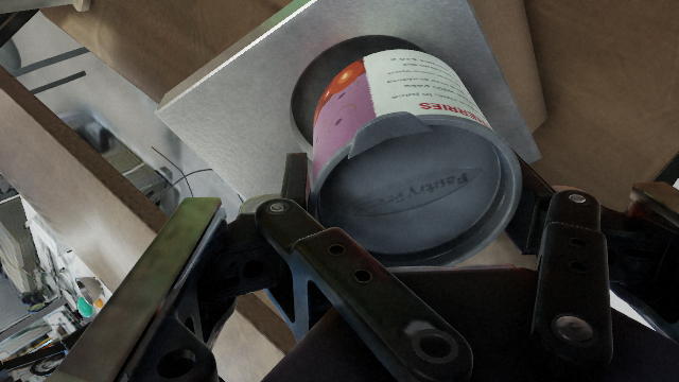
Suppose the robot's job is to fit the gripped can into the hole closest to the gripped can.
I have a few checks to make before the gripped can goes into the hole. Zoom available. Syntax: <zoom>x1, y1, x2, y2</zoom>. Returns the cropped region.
<zoom>170, 0, 550, 380</zoom>
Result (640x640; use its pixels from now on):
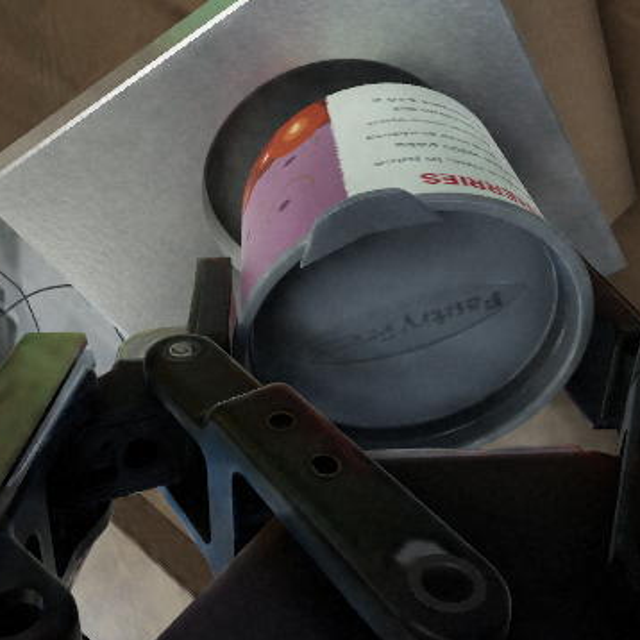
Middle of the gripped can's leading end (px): (371, 205)

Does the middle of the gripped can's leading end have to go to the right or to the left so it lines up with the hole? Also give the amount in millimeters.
Left, 7 mm

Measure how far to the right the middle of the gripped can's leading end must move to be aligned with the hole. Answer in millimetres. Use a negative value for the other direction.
-7
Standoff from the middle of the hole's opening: 5 mm
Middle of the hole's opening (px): (336, 193)

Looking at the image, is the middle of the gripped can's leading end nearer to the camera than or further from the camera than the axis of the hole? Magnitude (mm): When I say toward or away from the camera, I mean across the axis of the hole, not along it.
Further, 3 mm

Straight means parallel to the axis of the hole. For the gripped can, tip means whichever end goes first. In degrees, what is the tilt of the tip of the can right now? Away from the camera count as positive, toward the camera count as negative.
-3°

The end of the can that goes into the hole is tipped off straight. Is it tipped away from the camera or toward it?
toward
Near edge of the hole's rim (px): (306, 62)
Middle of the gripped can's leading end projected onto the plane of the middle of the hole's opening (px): (369, 195)

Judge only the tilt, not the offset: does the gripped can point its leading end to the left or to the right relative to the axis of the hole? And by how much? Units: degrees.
Left, 1°
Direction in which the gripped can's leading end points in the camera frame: [-0.06, -0.65, 0.76]
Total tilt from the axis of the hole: 3°
